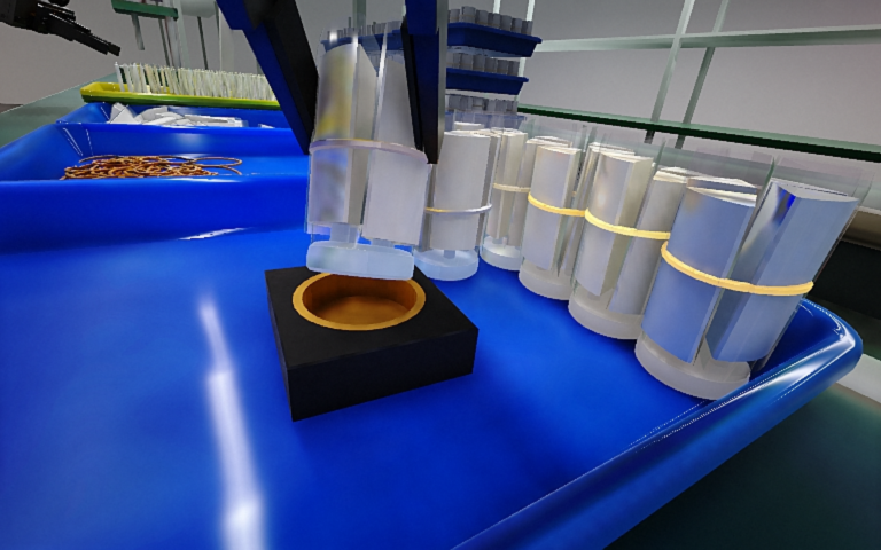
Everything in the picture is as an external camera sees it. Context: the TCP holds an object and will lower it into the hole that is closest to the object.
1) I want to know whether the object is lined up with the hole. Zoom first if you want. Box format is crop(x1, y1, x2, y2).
crop(140, 0, 570, 430)
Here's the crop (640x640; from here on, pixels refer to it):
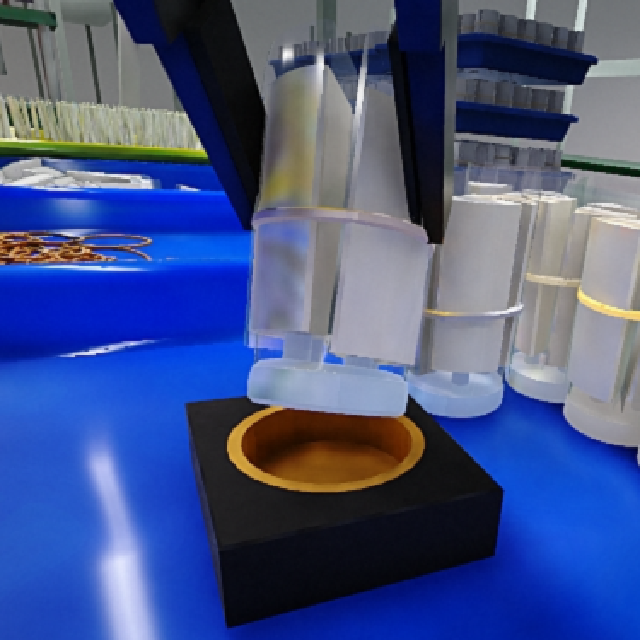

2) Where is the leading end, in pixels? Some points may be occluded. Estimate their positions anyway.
[328, 409]

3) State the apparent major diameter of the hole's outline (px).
171 px

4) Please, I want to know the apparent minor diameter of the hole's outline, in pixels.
81 px

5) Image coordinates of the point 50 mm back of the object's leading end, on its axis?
[350, 196]

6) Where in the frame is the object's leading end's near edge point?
[331, 413]

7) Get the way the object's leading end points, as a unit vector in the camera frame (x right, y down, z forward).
[-0.11, 0.99, 0.02]

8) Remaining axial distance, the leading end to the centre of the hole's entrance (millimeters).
7.7 mm

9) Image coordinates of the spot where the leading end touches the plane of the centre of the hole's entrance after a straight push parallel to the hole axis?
[328, 437]

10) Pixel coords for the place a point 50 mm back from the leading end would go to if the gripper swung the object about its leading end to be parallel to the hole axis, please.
[327, 182]

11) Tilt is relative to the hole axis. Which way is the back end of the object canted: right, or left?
It's canted right.

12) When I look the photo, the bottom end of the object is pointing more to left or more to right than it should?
left

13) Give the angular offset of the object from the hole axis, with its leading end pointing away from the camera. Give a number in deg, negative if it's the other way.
-23
